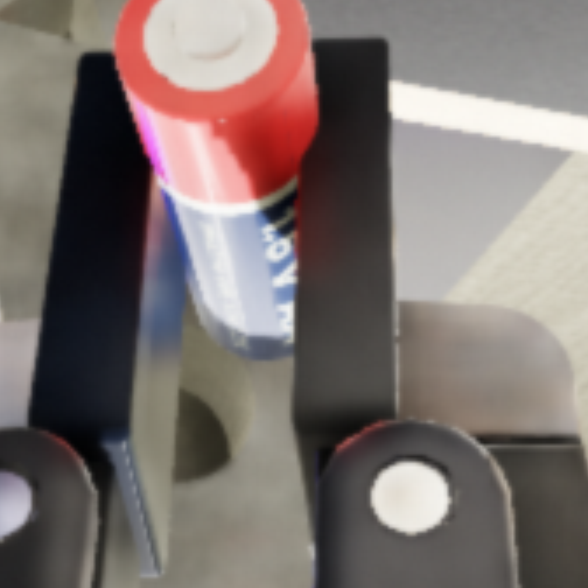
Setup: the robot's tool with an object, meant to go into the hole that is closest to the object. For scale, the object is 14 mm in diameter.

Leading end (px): (267, 295)
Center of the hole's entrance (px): (174, 400)
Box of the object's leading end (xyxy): [196, 229, 338, 364]
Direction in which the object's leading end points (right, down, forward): [0.08, 0.53, 0.84]
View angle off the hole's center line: 21°
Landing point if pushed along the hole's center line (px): (229, 389)
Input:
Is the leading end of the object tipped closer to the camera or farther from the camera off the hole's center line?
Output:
Farther
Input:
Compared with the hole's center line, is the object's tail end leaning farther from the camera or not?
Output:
No
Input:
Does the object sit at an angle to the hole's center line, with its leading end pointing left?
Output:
No
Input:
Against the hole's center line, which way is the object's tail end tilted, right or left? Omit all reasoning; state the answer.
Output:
Left
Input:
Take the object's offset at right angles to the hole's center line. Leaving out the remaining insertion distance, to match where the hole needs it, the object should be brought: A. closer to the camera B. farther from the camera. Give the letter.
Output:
A
